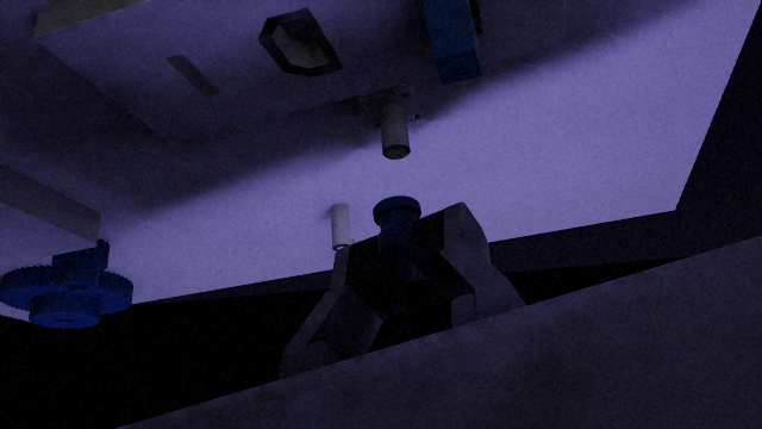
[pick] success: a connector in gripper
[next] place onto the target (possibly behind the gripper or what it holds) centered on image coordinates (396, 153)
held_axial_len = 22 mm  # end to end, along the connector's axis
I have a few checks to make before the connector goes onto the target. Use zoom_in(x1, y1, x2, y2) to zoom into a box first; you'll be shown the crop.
zoom_in(290, 80, 520, 310)
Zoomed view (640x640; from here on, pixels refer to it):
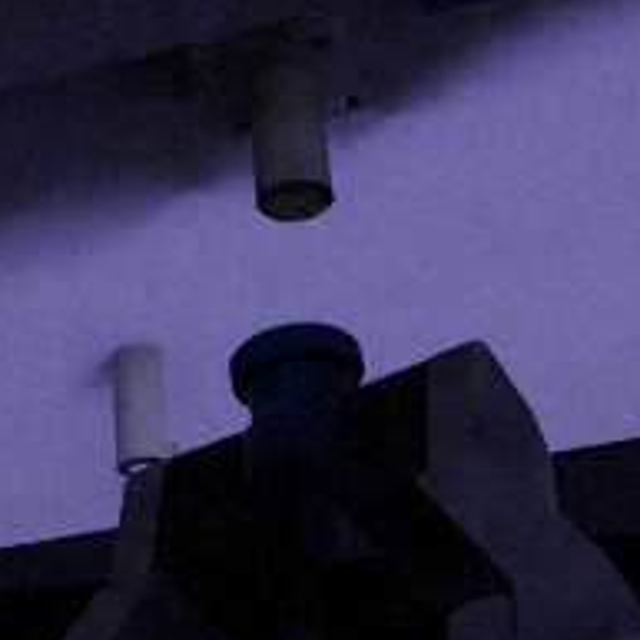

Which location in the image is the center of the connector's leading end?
(294, 356)

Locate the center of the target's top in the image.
(295, 204)

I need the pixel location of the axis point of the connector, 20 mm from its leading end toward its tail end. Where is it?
(320, 532)

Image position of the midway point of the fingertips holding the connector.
(335, 437)

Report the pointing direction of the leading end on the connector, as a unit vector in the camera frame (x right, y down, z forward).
[-0.11, -0.86, 0.50]

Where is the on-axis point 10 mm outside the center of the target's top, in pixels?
(303, 287)

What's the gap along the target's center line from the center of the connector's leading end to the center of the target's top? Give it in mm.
18 mm

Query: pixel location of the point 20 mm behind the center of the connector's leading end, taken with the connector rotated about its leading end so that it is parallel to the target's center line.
(312, 541)

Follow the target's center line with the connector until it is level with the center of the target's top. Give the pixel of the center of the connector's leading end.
(280, 205)

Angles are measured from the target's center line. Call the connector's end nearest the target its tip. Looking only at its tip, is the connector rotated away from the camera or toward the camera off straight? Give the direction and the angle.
Away from the camera, 6.8°

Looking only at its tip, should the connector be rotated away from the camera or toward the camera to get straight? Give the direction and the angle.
Toward the camera, 6.8°

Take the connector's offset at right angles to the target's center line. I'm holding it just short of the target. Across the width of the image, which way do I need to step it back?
To the right.

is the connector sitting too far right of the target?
no
